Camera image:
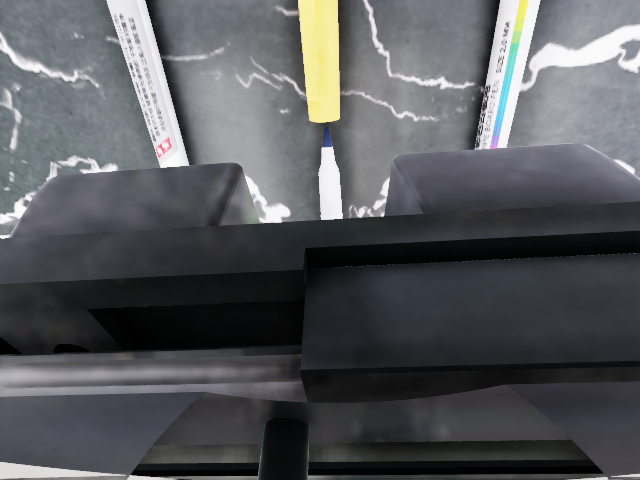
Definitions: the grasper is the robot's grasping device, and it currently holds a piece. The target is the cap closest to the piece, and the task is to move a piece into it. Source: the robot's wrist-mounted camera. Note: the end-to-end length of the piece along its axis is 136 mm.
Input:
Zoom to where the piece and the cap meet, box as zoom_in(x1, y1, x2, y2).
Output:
zoom_in(250, 110, 360, 220)
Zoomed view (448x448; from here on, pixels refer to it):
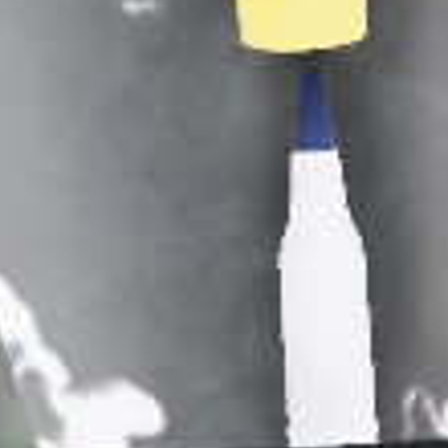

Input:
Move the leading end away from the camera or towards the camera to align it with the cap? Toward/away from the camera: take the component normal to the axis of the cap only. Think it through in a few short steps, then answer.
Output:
Leading end at (309, 65), cap at (303, 36)
Gap along the axis ≈ 3.4 mm
Pushed straight in, it lands at (307, 27)
Its miss has a component of 9.6 px away from the camera
Scale that way ≈ 2.34 px/mm
Offset = 9.6 / 2.34 = 4.1 mm
Answer: towards

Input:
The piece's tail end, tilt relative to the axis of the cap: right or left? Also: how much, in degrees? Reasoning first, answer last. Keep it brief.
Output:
Leading end at (309, 65)
30 mm back along its center line: (330, 390)
If it were straight, that would be at (326, 368)
The difference has a component of 2.1 px right
At about 10.01 px/mm, that's 2.1 / 10.01 = 0.2 mm
Its tail end leans asin(0.2 / 30) = 0° that way
Answer: 0°

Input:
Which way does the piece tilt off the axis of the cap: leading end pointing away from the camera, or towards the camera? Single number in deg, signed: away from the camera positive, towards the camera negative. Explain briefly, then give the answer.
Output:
Leading end at (309, 65)
30 mm back along its center line: (330, 390)
If it were straight, that would be at (326, 368)
The difference has a component of 29.7 px towards the camera
At about 4.27 px/mm, that's 29.7 / 4.27 = 7.0 mm
Its tail end leans asin(7.0 / 30) = 13° that way, so its leading end points away from the camera
Answer: 13
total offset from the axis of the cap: 4.1 mm
